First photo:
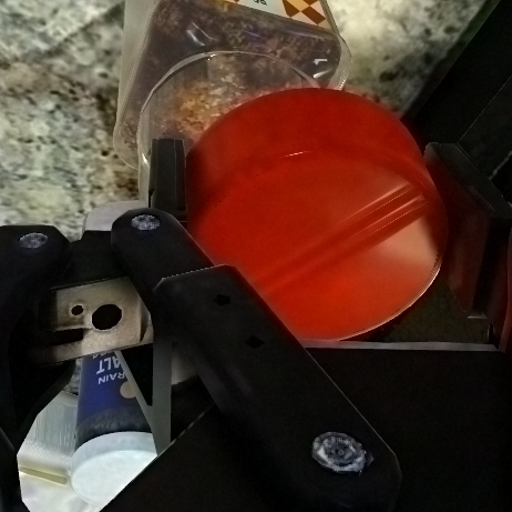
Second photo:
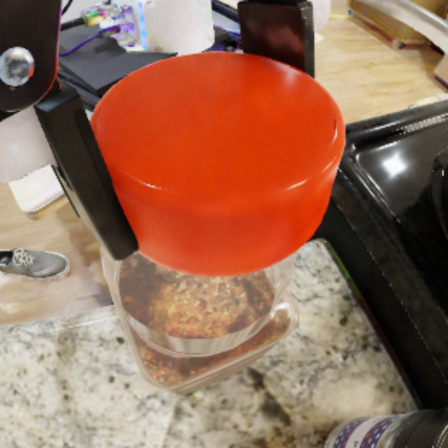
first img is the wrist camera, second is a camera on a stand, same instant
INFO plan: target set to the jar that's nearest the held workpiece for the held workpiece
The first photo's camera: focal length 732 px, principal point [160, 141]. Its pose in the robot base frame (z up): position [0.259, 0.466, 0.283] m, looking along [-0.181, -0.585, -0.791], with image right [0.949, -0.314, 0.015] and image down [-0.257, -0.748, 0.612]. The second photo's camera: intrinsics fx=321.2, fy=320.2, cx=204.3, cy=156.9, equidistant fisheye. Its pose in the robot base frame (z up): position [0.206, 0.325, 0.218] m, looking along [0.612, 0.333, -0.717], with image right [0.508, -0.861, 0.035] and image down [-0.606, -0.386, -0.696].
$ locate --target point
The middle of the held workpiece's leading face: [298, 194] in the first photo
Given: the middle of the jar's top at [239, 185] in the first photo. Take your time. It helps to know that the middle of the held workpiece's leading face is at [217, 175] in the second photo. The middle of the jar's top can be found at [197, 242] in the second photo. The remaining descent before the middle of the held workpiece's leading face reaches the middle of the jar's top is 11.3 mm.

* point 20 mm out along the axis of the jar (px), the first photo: [248, 243]
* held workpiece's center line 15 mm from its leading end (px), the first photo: [308, 236]
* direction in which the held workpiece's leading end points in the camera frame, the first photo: [0.01, -0.54, 0.84]
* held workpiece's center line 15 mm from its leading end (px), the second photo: [216, 128]
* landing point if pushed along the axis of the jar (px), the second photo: [214, 201]
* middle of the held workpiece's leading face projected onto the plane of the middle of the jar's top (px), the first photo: [290, 163]
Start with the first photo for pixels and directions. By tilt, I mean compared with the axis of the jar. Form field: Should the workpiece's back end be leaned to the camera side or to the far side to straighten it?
The back end should be leaned 5° to the far side.
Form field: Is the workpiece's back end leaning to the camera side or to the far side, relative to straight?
The back end leans 5° to the camera side.
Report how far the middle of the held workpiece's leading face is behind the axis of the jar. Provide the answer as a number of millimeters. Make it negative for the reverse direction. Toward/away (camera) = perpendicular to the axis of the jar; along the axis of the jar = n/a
-4
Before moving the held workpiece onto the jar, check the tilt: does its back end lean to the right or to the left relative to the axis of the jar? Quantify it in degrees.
0 deg
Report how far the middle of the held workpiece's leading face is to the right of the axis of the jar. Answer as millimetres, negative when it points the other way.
13
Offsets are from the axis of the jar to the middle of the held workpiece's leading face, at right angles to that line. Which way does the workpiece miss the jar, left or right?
right
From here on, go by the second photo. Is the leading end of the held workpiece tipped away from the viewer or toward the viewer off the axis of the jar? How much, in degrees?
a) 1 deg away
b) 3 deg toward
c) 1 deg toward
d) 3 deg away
b
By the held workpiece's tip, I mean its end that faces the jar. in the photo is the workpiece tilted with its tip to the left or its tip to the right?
right
